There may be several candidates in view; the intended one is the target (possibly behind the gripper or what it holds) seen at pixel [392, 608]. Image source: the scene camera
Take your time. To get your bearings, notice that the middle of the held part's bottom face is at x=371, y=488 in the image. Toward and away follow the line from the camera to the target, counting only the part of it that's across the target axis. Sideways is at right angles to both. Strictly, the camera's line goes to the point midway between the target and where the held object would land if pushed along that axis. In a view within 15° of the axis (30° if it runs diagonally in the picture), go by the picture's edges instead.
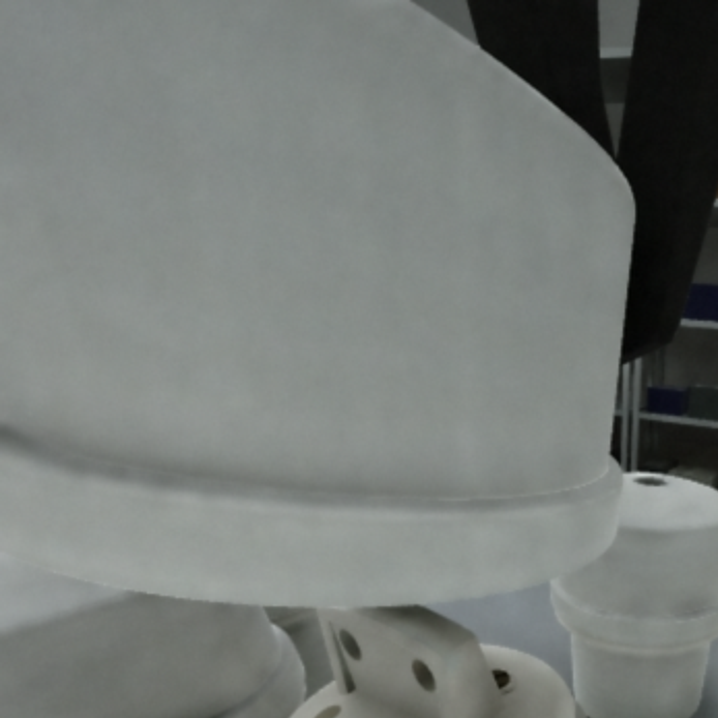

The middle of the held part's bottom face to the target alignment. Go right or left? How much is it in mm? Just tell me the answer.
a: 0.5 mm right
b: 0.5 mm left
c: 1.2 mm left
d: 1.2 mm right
c

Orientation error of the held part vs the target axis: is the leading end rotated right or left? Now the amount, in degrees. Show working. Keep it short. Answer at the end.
Leading end at x=371, y=488
30 mm back along its center line: x=309, y=34
If it were straight, that would be at x=246, y=19
The difference has a component of 65.6 px right
At about 19.51 px/mm, that's 65.6 / 19.51 = 3.4 mm
Its rear end leans asin(3.4 / 30) = 7° that way, so its leading end points left
Answer: Left, 7 deg

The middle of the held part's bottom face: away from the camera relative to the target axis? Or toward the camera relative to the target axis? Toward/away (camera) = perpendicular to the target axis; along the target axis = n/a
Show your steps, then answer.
Leading end at x=371, y=488, target at x=392, y=608
Gap along the axis ≈ 16.5 mm
Pushed straight on, it lands at x=408, y=627
Its miss has a component of 20.9 px toward the camera
Scale that way ≈ 3.7 px/mm
Offset = 20.9 / 3.7 = 5.6 mm
Answer: Toward
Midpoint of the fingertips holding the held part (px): x=370, y=294
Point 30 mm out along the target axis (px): x=312, y=323
